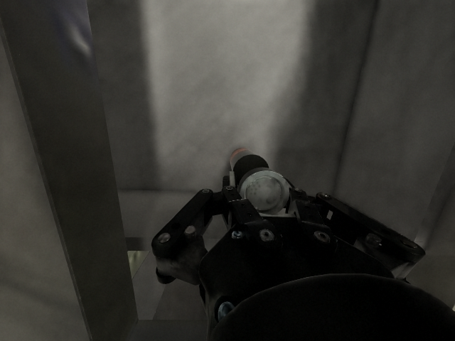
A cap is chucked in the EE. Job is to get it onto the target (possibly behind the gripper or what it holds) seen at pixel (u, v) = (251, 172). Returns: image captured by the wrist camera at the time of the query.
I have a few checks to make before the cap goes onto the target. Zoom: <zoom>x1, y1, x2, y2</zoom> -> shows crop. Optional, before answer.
<zoom>220, 110, 320, 210</zoom>
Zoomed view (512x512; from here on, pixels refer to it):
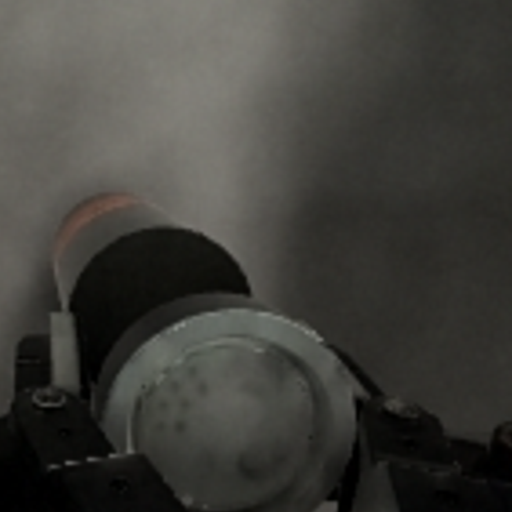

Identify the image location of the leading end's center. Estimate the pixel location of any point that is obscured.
(209, 405)

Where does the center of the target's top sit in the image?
(160, 319)

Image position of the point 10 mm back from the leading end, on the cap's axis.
(224, 428)

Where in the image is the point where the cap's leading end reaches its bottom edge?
(203, 509)

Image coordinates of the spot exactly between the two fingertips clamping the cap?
(169, 352)

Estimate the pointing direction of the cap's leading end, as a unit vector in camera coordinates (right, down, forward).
[-0.02, -0.25, 0.97]

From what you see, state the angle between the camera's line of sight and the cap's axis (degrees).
25

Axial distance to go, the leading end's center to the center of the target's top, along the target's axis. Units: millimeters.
34 mm

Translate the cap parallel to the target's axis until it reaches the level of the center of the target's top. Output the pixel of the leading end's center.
(173, 347)

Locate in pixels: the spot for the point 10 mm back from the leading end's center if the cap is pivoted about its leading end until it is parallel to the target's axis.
(224, 428)

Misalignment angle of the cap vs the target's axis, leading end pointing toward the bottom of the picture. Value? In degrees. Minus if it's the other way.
0

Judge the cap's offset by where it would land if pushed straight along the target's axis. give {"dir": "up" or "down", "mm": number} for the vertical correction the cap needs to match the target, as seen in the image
{"dir": "up", "mm": 6}

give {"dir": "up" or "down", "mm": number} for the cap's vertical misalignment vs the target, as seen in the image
{"dir": "down", "mm": 6}
